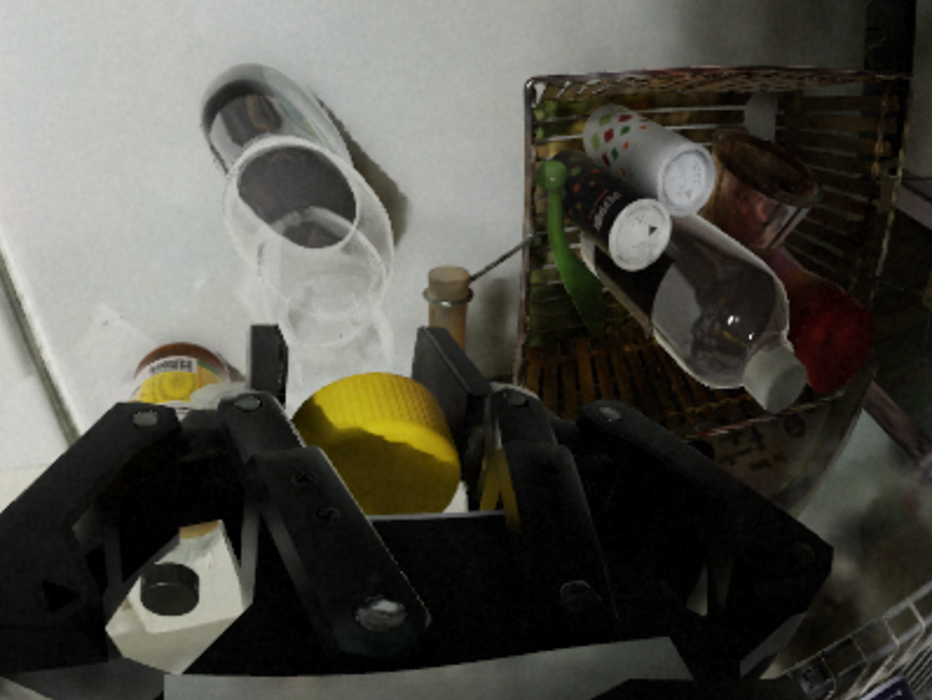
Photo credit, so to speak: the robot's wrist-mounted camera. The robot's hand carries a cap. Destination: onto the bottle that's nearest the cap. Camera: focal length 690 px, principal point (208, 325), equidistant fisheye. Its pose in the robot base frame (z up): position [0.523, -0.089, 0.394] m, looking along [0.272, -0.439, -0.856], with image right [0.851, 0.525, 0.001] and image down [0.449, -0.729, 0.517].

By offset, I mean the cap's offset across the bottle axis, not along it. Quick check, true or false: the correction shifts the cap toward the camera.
False
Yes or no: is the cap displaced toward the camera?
Yes
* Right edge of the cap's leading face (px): (442, 415)
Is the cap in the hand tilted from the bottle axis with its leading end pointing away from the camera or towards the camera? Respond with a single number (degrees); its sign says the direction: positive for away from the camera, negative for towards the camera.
0
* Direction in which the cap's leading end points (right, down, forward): [0.01, -0.51, 0.86]
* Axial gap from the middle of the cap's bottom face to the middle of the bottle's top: 42.4 mm
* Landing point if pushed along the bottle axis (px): (335, 333)
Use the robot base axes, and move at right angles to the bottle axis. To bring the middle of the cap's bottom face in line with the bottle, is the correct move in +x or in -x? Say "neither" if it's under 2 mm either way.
+x
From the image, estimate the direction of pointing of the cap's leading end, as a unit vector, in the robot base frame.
[0.01, 0.00, -1.00]
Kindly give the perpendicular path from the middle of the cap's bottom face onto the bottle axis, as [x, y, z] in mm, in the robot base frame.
[7.9, -5.5, 0.0]
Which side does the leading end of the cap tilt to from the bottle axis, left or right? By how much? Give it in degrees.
Right, 1 deg
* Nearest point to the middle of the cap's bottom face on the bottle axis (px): (376, 468)
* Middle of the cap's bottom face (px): (365, 438)
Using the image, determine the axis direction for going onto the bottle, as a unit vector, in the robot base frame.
[0.00, 0.00, -1.00]
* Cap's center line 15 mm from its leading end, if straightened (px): (378, 487)
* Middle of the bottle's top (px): (345, 361)
